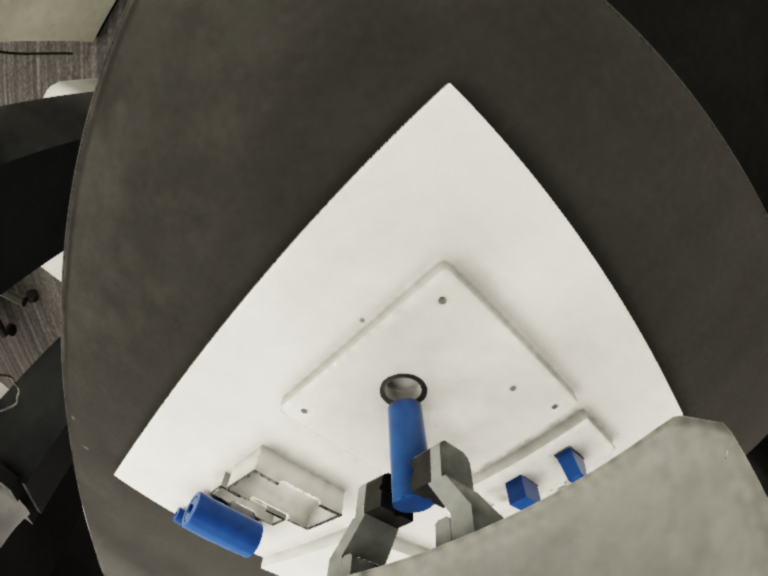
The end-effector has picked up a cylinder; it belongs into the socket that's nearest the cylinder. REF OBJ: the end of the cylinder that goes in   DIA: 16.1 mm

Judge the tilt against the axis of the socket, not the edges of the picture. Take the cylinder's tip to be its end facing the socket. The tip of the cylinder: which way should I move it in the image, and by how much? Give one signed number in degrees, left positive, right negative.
-4°
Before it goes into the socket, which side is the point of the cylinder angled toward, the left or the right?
It's angled toward the left.
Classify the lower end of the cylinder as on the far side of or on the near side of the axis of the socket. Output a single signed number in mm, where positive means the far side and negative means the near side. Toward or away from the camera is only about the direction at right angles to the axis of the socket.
5.7
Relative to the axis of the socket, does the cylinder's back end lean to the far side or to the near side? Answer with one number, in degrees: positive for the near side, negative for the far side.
-3
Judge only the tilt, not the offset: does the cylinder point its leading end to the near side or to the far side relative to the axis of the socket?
near side
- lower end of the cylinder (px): (404, 408)
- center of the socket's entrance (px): (403, 391)
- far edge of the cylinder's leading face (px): (404, 419)
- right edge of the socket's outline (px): (421, 390)
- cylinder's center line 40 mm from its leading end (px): (412, 483)
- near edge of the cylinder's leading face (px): (404, 397)
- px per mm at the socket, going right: 2.2
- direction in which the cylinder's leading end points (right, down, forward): [-0.04, -0.52, 0.85]
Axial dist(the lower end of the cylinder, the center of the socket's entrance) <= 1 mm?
no
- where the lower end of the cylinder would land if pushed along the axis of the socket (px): (404, 399)
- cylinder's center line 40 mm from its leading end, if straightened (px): (406, 480)
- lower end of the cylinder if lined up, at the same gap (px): (403, 400)
